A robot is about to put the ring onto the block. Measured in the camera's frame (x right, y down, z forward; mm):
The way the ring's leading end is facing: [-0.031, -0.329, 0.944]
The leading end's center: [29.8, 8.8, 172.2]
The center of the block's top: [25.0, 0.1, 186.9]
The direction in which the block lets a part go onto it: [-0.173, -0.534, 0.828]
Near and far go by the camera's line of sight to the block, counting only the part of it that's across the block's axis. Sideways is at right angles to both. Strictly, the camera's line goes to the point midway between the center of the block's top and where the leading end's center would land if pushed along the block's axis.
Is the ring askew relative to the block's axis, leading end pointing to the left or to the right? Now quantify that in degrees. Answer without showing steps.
Right, 0.8 degrees

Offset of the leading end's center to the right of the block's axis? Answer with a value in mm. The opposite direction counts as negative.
1.9

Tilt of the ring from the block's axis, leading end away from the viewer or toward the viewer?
Away
